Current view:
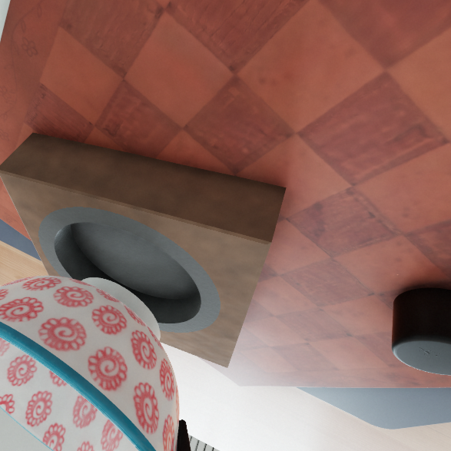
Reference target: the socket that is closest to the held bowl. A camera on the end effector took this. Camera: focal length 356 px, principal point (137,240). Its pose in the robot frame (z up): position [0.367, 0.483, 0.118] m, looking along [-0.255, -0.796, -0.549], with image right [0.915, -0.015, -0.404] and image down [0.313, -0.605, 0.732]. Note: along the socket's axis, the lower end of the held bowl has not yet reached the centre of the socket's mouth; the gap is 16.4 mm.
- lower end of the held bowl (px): (118,313)
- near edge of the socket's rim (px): (143,238)
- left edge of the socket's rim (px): (54,241)
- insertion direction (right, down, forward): [0.40, -0.73, 0.55]
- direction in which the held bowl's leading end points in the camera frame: [0.50, -0.59, 0.63]
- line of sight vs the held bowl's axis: 62°
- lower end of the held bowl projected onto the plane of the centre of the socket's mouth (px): (131,287)
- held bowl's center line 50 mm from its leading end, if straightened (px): (68,409)

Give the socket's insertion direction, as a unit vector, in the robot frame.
[0.00, 0.00, -1.00]

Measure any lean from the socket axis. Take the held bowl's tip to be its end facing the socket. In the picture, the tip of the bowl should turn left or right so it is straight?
left

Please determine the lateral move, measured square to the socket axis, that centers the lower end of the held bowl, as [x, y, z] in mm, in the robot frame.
[-3.9, 6.3, 0.0]

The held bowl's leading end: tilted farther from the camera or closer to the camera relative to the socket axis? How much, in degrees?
farther, 6°

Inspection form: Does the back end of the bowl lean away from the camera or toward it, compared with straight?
The back end leans 6° toward the camera.

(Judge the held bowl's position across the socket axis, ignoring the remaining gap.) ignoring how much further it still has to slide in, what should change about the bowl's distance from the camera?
make it closer

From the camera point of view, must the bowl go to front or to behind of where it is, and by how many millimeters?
To front, 5 mm

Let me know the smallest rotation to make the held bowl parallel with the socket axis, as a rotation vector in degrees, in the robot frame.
[8, 7, 0]

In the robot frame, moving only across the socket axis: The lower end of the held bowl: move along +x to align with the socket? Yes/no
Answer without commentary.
no
